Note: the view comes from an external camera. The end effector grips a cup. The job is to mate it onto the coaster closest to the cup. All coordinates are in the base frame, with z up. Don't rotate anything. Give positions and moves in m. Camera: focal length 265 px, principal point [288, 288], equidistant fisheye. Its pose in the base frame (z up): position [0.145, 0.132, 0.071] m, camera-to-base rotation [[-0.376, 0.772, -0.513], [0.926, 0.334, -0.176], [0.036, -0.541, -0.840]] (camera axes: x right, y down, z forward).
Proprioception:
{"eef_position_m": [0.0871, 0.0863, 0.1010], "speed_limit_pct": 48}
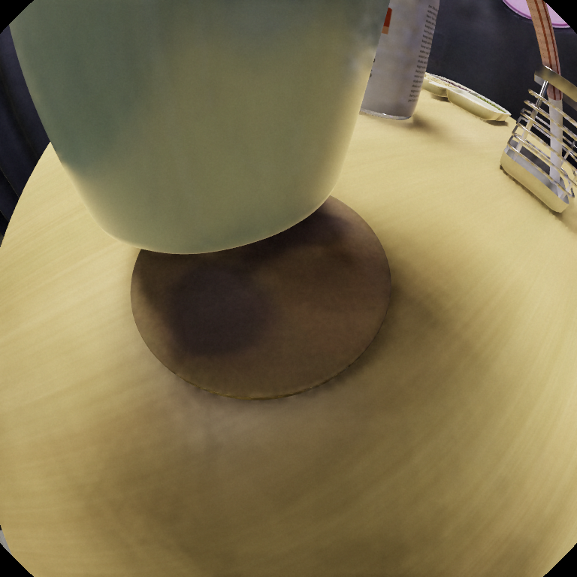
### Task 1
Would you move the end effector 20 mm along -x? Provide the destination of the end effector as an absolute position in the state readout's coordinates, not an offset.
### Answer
[0.0671, 0.0863, 0.1010]

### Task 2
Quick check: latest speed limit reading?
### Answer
48%
